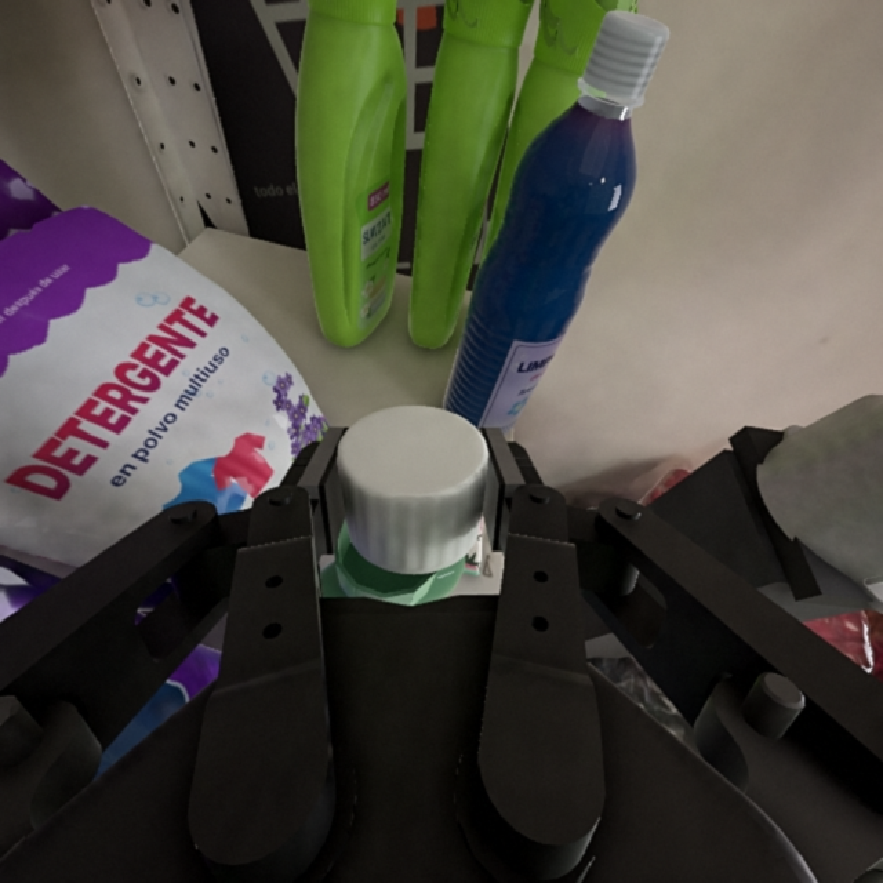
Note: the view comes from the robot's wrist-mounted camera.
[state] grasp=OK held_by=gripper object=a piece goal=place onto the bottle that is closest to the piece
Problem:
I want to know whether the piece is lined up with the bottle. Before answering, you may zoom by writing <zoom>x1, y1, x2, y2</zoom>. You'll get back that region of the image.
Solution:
<zoom>280, 360, 540, 620</zoom>
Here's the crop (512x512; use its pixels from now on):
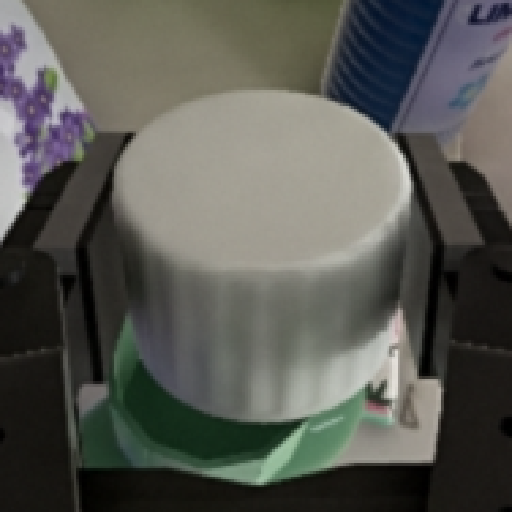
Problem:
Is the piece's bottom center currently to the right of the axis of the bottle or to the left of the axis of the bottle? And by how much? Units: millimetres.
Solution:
Right, 6.9 mm
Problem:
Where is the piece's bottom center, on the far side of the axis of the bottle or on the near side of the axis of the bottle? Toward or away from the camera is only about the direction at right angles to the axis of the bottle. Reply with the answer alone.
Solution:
Far side
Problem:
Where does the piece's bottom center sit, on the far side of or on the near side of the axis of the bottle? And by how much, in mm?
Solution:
Far side, 5.8 mm
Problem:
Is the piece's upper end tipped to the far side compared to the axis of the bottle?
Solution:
Yes
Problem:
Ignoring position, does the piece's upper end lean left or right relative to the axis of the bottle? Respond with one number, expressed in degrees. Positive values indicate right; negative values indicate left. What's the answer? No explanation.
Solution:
-8
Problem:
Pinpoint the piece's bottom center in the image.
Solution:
[265, 314]
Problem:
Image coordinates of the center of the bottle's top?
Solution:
[216, 353]
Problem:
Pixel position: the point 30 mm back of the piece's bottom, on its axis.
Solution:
[265, 179]
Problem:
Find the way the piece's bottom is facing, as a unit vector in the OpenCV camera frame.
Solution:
[-0.04, 0.77, 0.64]
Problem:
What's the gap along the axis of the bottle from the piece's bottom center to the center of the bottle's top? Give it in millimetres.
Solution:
6.2 mm
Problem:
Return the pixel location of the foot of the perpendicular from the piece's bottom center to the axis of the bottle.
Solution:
[218, 340]
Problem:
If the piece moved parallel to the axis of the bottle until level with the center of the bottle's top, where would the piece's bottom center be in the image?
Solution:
[262, 328]
